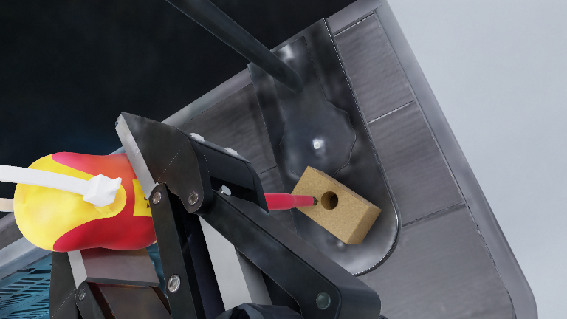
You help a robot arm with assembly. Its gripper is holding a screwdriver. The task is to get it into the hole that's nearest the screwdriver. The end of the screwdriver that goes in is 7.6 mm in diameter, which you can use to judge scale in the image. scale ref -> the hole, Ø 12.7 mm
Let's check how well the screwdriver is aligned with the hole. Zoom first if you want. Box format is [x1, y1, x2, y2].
[270, 140, 370, 240]
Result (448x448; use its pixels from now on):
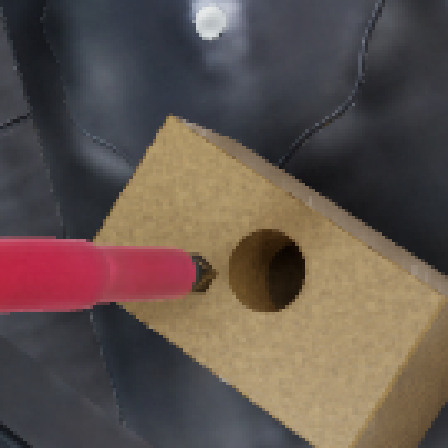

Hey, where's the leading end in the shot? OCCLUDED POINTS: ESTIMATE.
[214, 273]

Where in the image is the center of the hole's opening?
[266, 271]

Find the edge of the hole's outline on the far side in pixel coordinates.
[228, 261]

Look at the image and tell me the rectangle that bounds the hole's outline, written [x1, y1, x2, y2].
[227, 229, 305, 313]

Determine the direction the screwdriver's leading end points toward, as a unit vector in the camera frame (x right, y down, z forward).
[0.44, 0.08, 0.89]

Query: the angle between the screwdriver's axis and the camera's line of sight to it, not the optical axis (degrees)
22°

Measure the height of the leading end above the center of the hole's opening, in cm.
0.05 cm

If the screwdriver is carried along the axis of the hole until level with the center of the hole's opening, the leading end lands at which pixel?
[215, 273]

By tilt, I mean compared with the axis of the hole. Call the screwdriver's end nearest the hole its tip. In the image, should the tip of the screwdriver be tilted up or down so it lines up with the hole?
down

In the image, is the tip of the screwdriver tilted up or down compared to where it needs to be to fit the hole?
up

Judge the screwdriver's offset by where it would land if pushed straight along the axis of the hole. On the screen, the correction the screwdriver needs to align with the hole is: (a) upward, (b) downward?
(a) upward

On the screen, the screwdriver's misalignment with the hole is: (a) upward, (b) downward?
(b) downward

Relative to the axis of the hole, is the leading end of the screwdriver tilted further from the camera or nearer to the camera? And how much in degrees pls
Further, 1°

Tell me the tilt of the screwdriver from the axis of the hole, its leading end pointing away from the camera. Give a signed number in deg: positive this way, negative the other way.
1

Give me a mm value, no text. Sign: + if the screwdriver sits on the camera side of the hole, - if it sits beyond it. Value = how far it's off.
-7.9
